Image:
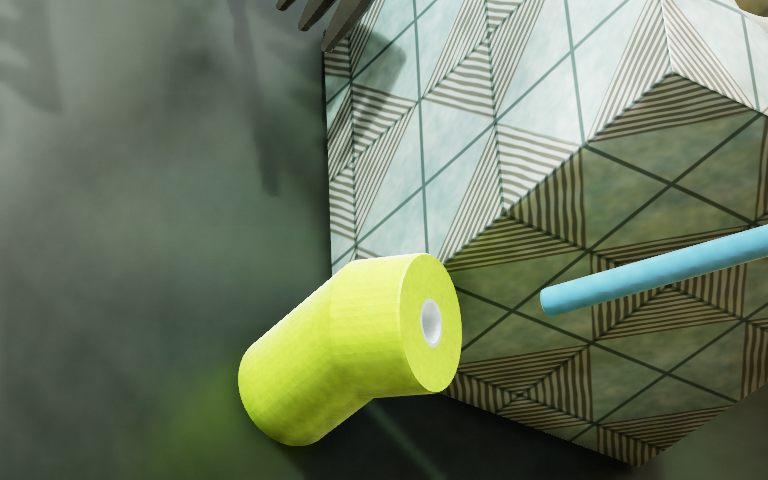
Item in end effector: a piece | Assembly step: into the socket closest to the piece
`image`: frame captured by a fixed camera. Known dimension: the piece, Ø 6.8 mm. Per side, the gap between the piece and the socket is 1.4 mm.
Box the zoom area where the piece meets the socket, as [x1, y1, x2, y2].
[360, 110, 730, 480]
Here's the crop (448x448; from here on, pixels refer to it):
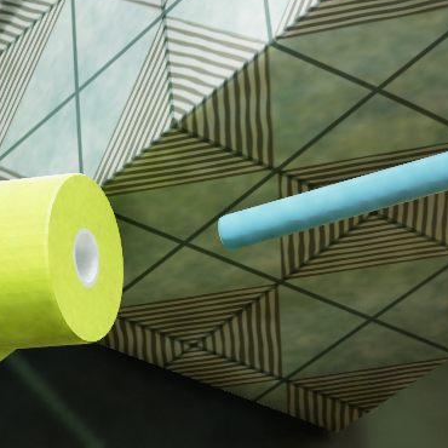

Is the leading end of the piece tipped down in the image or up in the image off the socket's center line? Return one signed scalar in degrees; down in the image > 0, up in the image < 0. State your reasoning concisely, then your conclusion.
Leading end at [222, 234]
30 mm back along its center line: [372, 192]
If it were straight, that would be at [372, 220]
The difference has a component of 28.2 px up in the image
At about 5.43 px/mm, that's 28.2 / 5.43 = 5.2 mm
Its rear end leans asin(5.2 / 30) = 10° that way, so its leading end points down in the image
Final answer: 10

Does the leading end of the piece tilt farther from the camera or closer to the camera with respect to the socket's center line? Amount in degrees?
Closer, 6°

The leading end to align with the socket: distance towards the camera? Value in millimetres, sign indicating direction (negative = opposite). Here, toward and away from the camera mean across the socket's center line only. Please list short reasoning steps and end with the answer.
Leading end at [222, 234], socket at [86, 257]
Gap along the axis ≈ 28.1 mm
Pushed straight in, it lands at [90, 247]
Its miss has a component of 4.9 px farther from the camera
Scale that way ≈ 2.27 px/mm
Offset = 4.9 / 2.27 = 2.2 mm
Final answer: 2.2

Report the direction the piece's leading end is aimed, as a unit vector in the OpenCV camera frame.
[-0.89, 0.27, 0.36]

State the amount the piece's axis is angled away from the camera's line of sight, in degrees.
73°

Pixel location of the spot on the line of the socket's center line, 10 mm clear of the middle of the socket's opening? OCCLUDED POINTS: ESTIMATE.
[133, 253]
